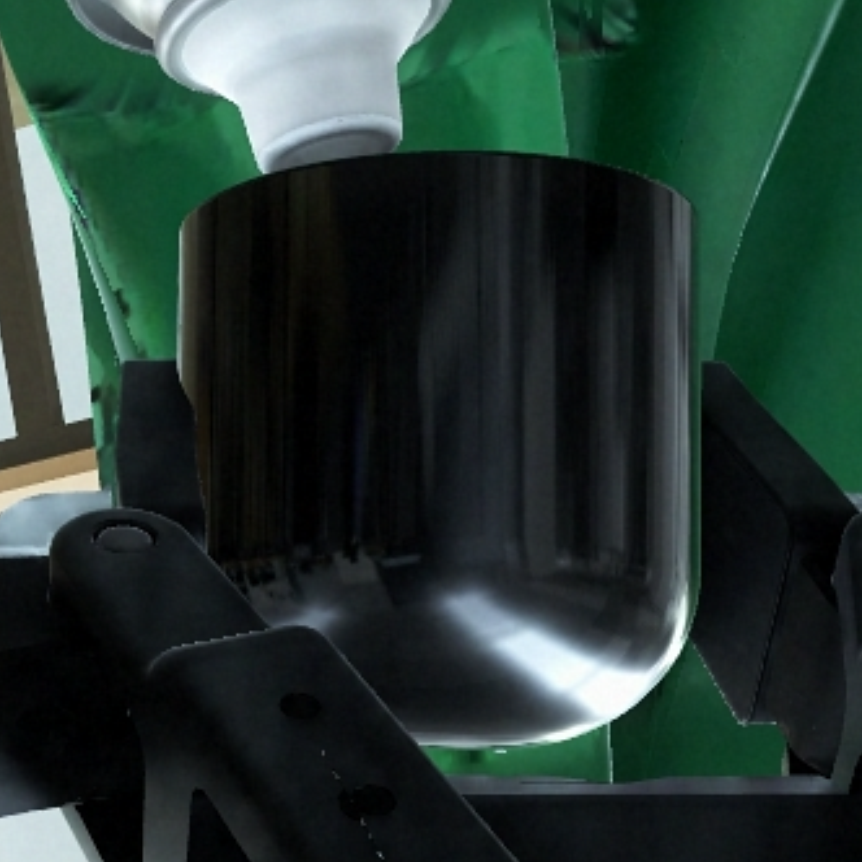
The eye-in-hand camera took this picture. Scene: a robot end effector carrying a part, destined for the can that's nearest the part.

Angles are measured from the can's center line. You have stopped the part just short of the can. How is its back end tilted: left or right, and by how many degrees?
Left, 12.2°
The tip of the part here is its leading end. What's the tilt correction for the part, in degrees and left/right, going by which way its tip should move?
12.2° left
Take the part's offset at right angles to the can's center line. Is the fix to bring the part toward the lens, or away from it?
Toward the lens, 3.4 mm.
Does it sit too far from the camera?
Yes.
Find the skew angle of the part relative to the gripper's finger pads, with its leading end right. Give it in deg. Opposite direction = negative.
2.5
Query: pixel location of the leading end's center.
x=431, y=238
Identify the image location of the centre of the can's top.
x=331, y=157
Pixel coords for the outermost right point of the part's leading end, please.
x=699, y=229
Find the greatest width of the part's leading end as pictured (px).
522 px
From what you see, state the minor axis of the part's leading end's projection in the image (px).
154 px
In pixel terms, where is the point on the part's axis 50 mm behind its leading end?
x=427, y=716
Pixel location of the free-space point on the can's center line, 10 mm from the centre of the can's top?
x=350, y=245
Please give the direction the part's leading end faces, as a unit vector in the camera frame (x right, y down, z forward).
[0.04, -0.99, 0.15]
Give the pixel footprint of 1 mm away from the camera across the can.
3.3
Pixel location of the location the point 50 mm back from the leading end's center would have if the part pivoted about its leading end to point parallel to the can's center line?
x=536, y=709
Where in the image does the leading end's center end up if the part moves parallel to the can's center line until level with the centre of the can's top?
x=411, y=148
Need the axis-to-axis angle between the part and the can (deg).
12.3°
